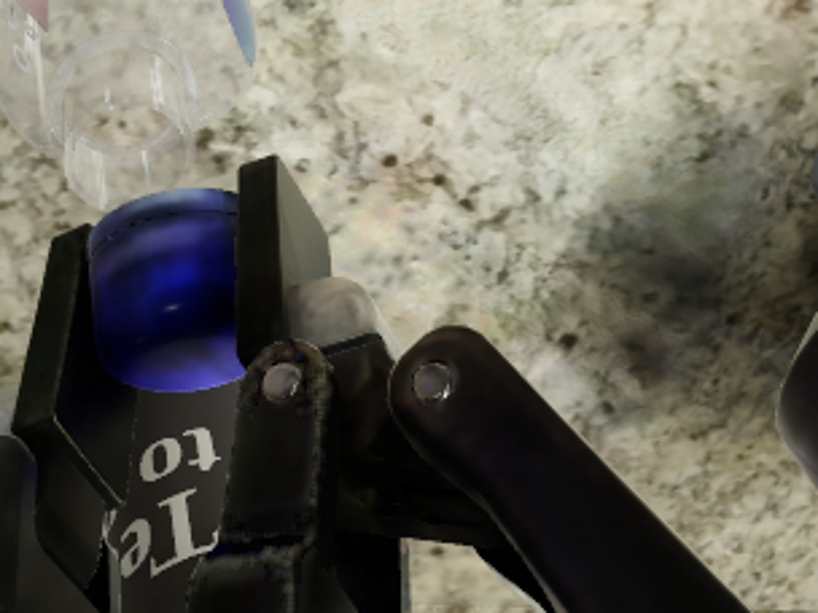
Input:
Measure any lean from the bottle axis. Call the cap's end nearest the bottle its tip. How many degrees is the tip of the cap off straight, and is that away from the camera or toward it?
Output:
25°, toward the camera
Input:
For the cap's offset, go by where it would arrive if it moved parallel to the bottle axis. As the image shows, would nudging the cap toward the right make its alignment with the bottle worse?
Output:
Yes
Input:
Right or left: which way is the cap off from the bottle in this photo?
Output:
It's off to the right.
